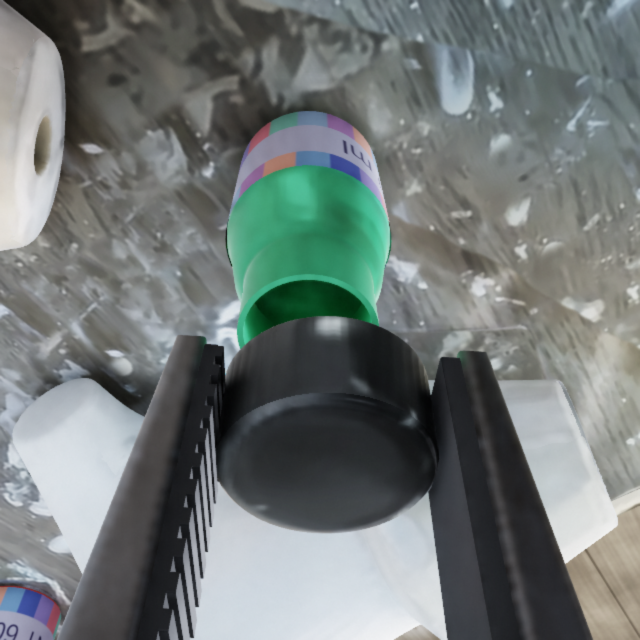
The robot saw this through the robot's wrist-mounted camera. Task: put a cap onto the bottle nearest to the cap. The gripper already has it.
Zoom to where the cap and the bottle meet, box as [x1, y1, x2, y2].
[160, 170, 460, 470]
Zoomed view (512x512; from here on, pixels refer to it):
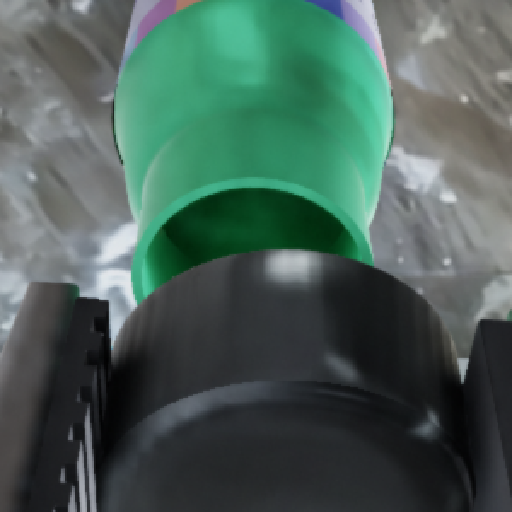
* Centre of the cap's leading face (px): [283, 380]
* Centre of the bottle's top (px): [253, 282]
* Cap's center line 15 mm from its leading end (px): [284, 499]
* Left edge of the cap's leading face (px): [109, 381]
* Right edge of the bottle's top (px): [376, 280]
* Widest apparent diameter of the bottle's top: 245 px
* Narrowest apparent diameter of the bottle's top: 197 px
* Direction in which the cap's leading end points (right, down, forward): [0.00, -0.65, 0.76]
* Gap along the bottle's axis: 1.72 cm
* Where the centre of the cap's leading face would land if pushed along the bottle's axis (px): [280, 281]
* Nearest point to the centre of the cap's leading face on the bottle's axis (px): [253, 381]
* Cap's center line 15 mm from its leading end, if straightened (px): [286, 488]

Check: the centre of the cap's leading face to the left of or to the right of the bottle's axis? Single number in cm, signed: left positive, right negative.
-0.31

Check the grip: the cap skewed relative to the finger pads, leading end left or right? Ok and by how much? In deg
Left, 1°

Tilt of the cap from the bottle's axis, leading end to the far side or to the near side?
Near side

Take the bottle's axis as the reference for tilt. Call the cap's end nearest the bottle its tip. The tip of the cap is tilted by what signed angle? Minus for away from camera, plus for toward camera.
+5°

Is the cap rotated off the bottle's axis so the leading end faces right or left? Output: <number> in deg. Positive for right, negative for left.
1
